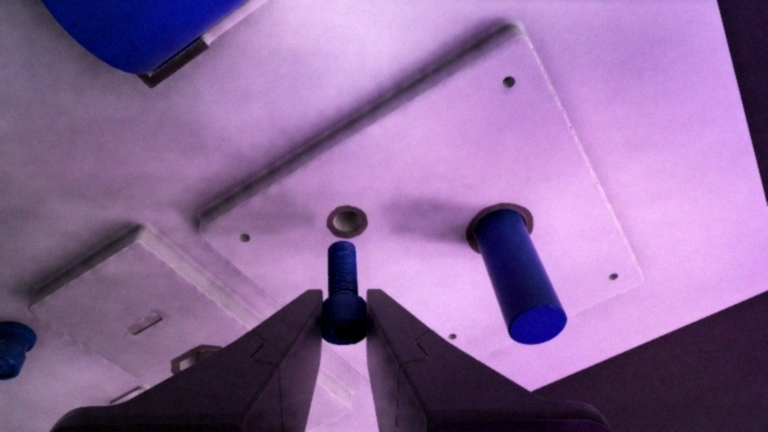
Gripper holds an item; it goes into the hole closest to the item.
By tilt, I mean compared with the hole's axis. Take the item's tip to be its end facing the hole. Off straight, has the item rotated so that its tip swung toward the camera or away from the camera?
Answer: Toward the camera
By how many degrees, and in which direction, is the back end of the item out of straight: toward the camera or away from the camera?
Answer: 8.0°, away from the camera
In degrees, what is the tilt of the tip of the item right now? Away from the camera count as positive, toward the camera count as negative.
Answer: -8.0°
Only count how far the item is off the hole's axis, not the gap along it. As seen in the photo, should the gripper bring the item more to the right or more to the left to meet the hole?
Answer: It should bring it more to the right.
